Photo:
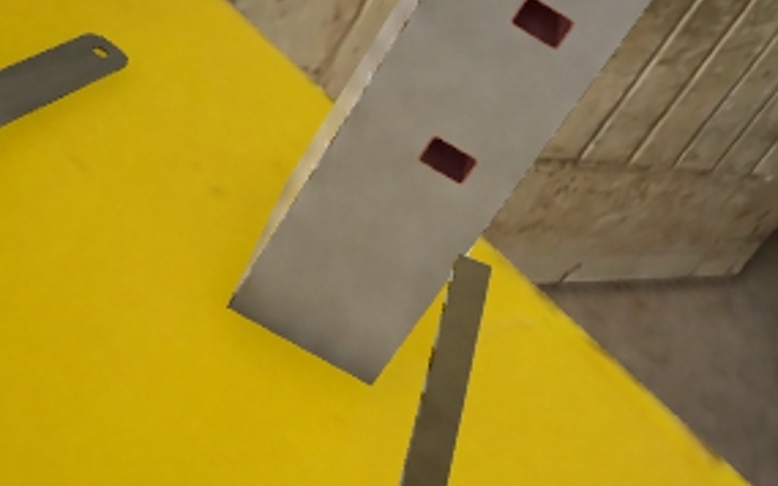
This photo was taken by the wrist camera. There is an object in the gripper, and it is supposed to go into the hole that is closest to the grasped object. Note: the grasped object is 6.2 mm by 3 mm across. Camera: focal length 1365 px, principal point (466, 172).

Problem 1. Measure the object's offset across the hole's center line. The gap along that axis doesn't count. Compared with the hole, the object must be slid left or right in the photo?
Left

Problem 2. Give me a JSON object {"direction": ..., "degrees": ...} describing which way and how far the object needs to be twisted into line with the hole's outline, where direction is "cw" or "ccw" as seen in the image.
{"direction": "cw", "degrees": 9}

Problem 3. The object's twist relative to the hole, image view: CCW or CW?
CCW

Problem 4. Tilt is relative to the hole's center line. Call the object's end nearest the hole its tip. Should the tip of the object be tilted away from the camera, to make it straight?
Yes

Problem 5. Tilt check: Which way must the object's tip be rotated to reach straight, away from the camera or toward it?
The tip must be rotated 5° away from the camera.

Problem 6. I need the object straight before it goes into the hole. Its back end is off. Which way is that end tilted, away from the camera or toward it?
Away from the camera.
